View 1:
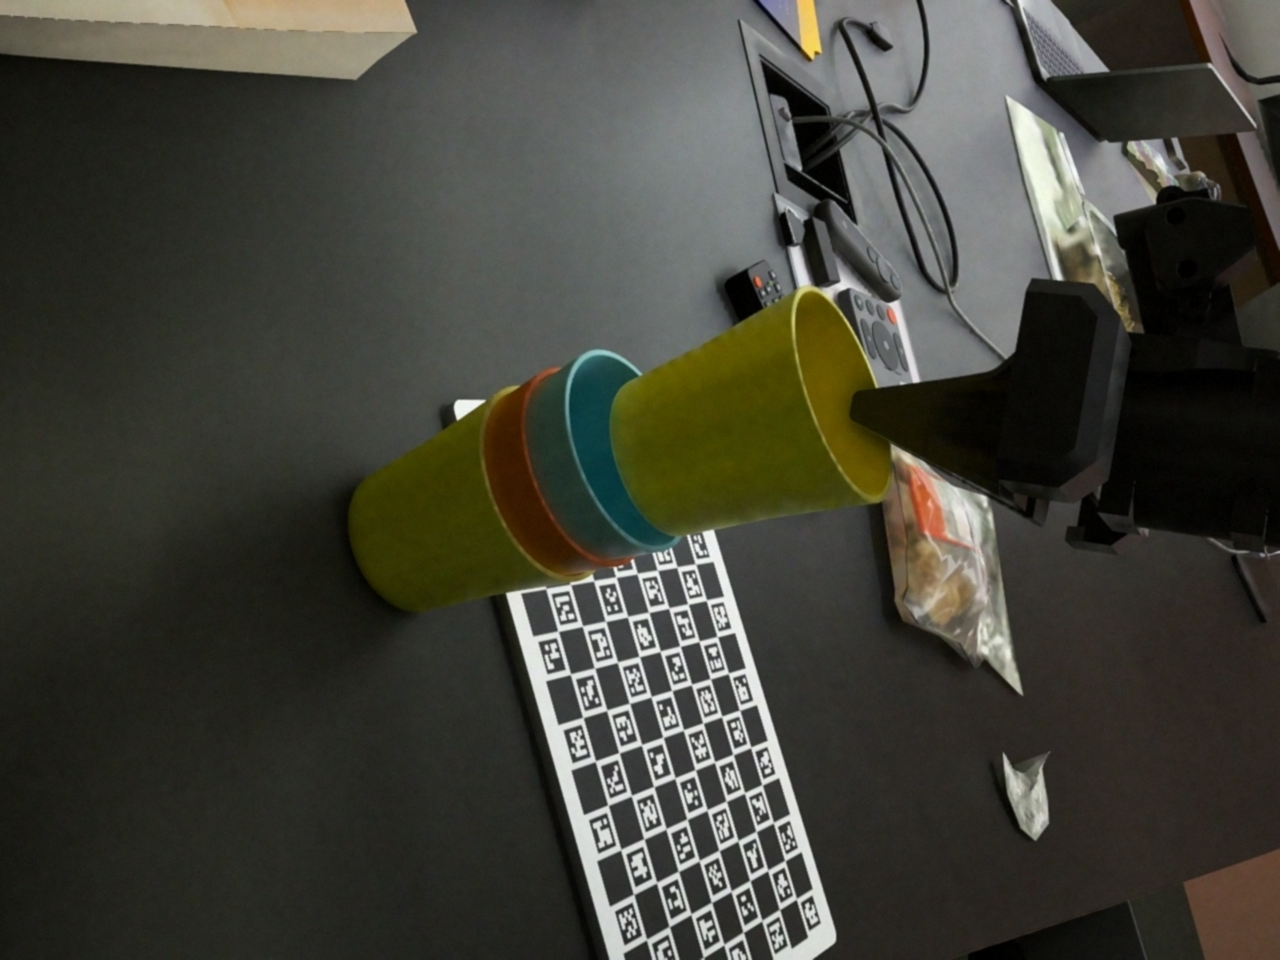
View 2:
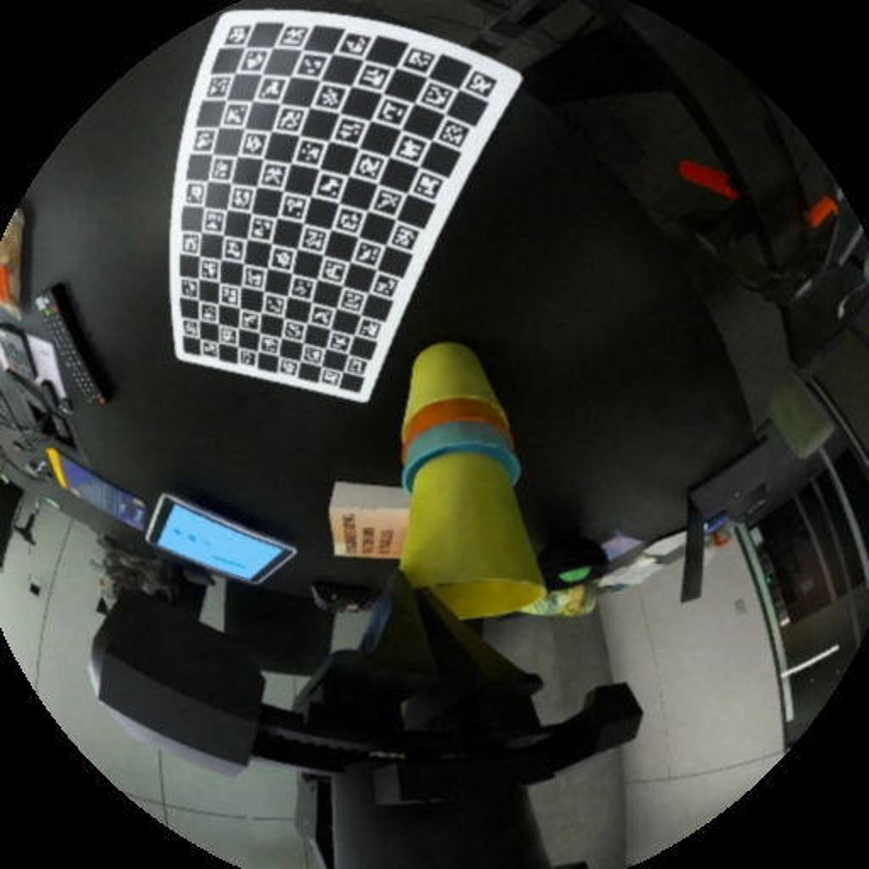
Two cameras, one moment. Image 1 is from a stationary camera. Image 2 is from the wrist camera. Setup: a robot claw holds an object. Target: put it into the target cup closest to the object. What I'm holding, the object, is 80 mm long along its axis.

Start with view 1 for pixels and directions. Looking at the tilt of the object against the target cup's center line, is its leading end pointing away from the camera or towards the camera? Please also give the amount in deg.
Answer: towards, 3°
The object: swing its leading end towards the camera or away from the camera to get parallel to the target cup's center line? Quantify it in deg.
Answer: away, 3°
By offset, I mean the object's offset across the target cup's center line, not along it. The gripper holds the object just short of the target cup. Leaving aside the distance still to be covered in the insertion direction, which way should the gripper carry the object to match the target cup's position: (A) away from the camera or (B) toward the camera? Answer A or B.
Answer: B
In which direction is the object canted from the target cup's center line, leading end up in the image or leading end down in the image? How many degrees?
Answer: up, 2°
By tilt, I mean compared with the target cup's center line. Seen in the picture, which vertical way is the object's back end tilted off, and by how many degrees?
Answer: Down, 2°
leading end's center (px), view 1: (648, 461)
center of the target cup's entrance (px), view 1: (631, 449)
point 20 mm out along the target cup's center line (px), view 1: (675, 431)
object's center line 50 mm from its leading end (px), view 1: (768, 420)
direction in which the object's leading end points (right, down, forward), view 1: [-0.85, 0.29, 0.44]
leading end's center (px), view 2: (461, 478)
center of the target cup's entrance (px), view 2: (461, 480)
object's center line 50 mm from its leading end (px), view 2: (466, 551)
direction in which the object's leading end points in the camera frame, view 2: [-0.01, -0.72, 0.69]
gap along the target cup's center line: 3.2 mm
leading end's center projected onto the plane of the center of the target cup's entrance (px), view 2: (460, 474)
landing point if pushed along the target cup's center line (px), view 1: (641, 464)
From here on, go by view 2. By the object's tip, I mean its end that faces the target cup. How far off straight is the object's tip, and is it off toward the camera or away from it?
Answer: 3°, away from the camera
